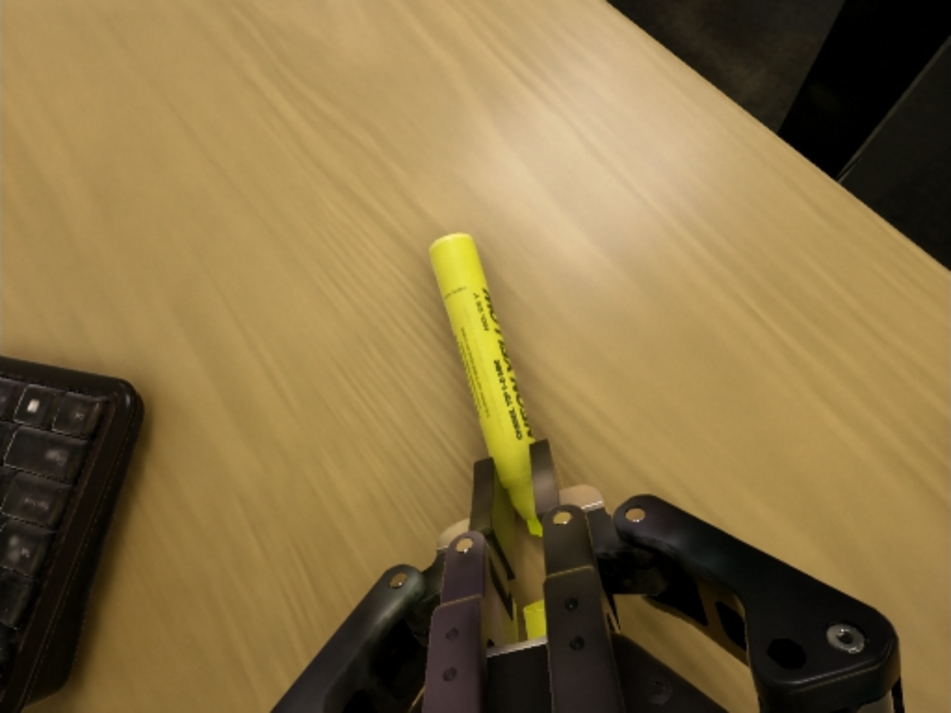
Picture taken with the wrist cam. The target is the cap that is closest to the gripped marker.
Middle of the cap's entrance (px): (544, 604)
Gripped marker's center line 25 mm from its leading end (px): (520, 466)
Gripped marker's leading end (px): (542, 537)

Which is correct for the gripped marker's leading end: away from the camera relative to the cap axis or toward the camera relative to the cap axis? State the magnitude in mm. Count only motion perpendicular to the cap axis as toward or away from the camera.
Unclear from this view: somewhere between 10.0 mm toward and 2.0 mm away. I'd look again from closer, or from another side.
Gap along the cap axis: 20.5 mm
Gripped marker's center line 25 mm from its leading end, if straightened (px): (522, 465)
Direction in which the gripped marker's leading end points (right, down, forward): [0.28, 0.94, -0.20]

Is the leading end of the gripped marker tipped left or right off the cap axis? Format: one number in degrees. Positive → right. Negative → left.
1.3
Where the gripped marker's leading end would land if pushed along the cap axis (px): (560, 601)

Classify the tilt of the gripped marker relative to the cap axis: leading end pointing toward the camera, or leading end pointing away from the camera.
Away

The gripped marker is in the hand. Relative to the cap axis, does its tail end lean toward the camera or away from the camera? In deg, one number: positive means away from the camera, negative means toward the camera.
-3.6
